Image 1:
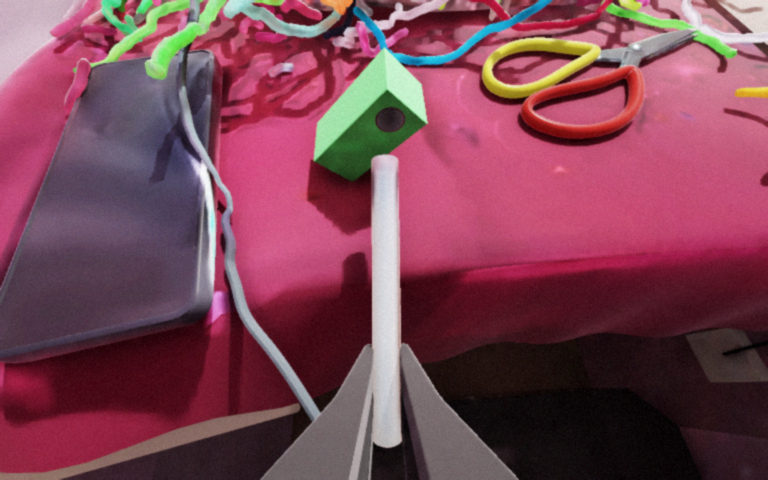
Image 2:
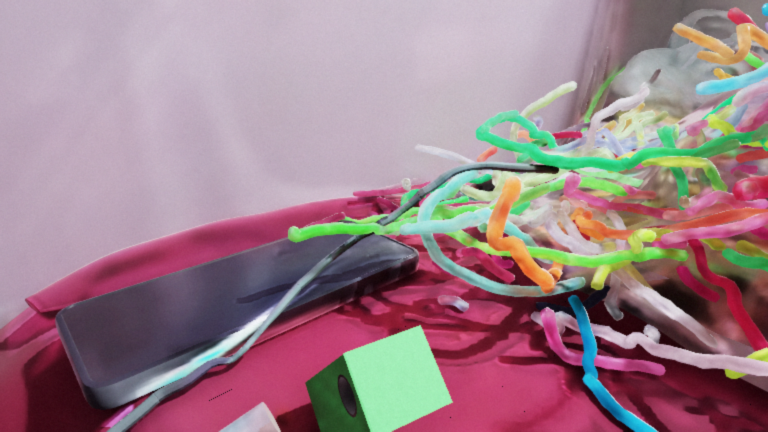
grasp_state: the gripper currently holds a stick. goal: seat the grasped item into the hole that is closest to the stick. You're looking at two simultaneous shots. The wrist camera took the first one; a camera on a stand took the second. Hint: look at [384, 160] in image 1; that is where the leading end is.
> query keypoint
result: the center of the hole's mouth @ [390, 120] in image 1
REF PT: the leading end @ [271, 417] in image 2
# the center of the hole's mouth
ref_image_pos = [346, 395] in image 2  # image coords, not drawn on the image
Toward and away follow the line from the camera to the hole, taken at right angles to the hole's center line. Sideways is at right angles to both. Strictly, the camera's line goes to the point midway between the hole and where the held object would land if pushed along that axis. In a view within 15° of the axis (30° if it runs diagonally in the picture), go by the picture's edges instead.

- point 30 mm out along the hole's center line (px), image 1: [394, 177]
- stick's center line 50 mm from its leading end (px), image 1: [386, 295]
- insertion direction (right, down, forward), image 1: [-0.04, -0.89, 0.46]
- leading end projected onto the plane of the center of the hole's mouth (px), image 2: [342, 389]
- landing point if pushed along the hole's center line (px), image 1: [382, 120]
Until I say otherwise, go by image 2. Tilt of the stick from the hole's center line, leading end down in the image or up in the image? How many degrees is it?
up, 13 degrees
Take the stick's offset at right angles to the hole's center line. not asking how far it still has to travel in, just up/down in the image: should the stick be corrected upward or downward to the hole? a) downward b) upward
a
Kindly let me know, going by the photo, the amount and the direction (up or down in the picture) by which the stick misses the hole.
Up, 2 mm
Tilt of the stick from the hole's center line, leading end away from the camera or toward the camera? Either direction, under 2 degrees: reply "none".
toward
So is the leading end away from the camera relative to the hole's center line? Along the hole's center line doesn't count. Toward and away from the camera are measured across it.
yes
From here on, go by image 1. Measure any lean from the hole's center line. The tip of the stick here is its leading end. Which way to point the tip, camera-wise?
Away from the camera.
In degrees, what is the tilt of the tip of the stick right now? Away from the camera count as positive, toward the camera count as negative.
-21°
